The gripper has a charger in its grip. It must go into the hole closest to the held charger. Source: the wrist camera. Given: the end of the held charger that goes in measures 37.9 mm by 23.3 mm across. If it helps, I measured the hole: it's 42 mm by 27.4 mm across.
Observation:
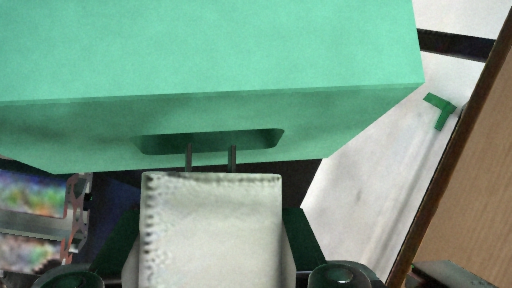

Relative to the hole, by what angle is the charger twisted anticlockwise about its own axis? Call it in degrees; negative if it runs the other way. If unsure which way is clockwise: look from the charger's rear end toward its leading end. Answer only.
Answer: -10
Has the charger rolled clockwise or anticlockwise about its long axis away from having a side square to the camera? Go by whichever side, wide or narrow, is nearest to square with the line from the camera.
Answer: clockwise
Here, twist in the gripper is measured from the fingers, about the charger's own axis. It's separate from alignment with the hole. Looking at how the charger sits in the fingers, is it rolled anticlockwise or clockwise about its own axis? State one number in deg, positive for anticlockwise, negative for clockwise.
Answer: -10
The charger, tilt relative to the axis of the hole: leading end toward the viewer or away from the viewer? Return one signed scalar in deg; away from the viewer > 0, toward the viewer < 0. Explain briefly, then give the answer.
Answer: If it were straight, the charger would be seen about 78° from end-on
It's seen about 80° from end-on
Its rear end leans 80 - 78 = 2° away from the viewer, so its leading end points toward the viewer
So: -2
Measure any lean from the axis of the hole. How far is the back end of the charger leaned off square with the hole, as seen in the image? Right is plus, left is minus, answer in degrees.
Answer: -4°
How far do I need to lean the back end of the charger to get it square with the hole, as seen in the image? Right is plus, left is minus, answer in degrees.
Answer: 4°
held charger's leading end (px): (210, 145)
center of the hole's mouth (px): (209, 143)
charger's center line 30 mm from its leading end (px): (208, 251)
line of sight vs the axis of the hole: 77 deg
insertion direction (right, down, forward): [-0.07, -0.97, 0.21]
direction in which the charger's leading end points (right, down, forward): [0.00, -0.99, 0.17]
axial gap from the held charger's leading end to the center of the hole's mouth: 0.8 mm
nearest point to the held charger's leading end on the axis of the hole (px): (209, 145)
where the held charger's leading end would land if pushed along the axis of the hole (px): (210, 142)
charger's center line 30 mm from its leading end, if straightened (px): (216, 251)
